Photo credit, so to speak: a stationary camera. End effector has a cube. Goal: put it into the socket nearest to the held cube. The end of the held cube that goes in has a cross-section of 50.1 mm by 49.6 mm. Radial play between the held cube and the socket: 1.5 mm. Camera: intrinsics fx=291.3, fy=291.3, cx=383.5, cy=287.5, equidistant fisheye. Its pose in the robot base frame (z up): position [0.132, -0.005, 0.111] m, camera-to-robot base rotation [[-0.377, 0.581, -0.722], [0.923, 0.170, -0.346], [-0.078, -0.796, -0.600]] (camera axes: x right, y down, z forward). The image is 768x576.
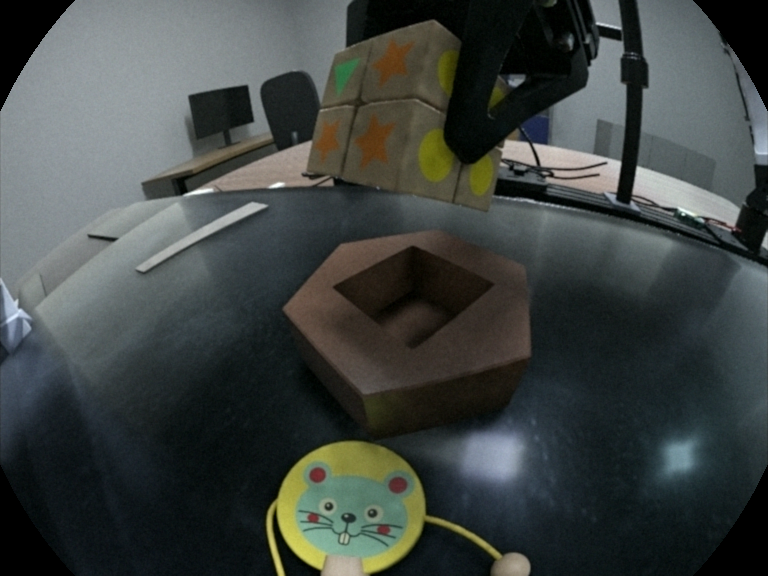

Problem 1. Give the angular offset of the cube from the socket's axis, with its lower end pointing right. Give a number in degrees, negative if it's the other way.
-16

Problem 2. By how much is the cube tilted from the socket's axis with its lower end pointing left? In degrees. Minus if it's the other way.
+16

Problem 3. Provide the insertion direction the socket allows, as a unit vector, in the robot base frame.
[0.00, 0.00, -1.00]

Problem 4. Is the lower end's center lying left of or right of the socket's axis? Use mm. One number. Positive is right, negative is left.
-5.0

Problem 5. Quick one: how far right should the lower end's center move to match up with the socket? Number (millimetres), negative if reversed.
+5.0

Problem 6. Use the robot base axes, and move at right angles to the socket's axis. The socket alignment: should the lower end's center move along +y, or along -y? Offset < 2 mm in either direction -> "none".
+y

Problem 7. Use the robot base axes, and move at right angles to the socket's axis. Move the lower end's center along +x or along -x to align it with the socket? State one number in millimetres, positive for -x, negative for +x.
+3.3

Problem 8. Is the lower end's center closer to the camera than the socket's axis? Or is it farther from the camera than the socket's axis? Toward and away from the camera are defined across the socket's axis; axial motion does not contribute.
closer

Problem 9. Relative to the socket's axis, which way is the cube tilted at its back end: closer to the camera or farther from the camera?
farther
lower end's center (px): [396, 191]
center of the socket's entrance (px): [413, 285]
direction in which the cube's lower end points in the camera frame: [-0.22, 0.92, 0.33]
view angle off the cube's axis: 90 degrees

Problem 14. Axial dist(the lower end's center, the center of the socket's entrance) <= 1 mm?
no
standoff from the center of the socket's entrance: 43.4 mm
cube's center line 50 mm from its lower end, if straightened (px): [385, 51]
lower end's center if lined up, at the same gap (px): [410, 189]
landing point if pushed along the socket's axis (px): [402, 288]
